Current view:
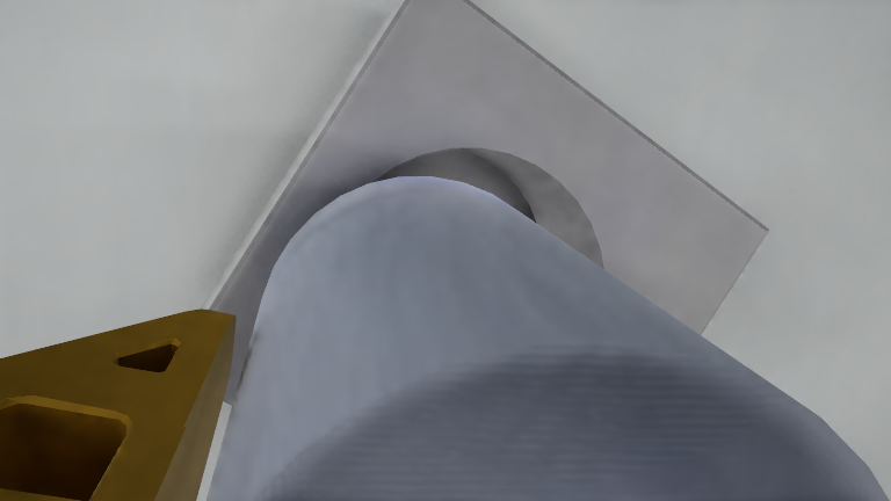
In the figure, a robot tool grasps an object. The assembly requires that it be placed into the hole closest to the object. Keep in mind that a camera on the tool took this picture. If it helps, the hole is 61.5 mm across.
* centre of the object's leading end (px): (417, 328)
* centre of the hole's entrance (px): (466, 298)
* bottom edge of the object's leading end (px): (419, 473)
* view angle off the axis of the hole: 20°
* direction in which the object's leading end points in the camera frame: [-0.13, -0.12, 0.99]
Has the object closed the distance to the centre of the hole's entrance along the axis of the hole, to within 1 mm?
no
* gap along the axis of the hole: 9.0 mm
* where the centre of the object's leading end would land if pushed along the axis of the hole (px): (409, 316)
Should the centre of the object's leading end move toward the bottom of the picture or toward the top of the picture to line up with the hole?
up
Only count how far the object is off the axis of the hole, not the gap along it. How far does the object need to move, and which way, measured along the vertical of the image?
3.1 mm toward the top
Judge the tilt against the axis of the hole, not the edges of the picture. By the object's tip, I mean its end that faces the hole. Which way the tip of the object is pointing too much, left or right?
It points too much to the right.
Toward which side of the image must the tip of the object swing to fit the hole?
Left
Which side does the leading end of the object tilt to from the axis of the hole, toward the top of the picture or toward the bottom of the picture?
down
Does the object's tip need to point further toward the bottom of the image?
No
